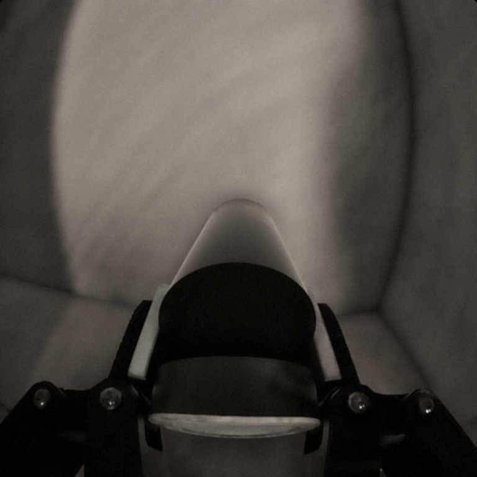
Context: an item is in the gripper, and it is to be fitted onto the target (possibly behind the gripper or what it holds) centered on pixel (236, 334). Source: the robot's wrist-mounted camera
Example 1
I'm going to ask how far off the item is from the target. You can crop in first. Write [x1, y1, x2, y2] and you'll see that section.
[120, 200, 380, 460]
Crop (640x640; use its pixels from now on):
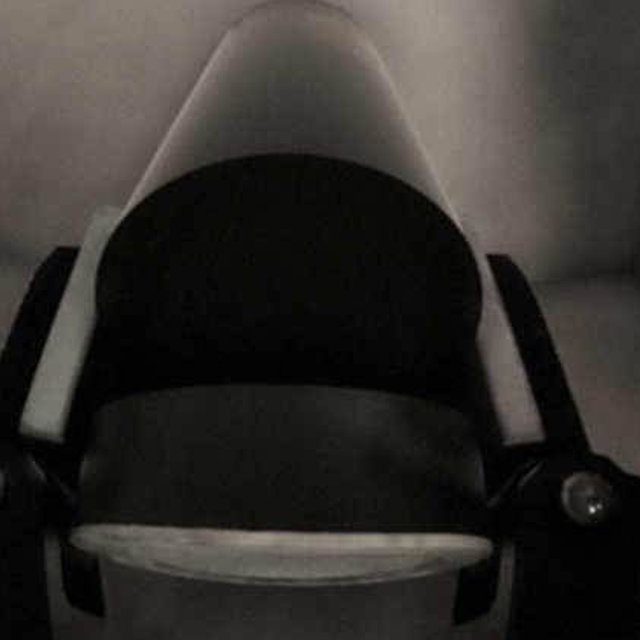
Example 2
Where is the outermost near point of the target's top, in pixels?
x=294, y=151
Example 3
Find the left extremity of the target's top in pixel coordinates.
x=94, y=312
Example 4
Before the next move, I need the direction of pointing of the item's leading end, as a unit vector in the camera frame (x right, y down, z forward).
[0.02, -0.59, 0.80]
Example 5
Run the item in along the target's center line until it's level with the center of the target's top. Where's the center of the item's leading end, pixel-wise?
x=284, y=408
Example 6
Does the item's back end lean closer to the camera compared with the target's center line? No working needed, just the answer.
no
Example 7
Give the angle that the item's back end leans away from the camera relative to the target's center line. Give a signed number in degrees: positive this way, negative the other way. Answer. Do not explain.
18
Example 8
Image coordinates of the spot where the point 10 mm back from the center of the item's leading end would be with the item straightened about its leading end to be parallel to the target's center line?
x=278, y=537
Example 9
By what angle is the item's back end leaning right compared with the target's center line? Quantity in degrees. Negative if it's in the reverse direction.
1
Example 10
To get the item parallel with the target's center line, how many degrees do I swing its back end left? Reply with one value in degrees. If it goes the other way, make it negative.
1
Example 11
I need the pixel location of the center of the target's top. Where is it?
x=286, y=330
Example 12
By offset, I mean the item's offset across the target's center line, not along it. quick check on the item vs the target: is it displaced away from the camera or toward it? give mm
away from the camera, 12.7 mm
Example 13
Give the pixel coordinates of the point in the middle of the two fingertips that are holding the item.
x=285, y=248
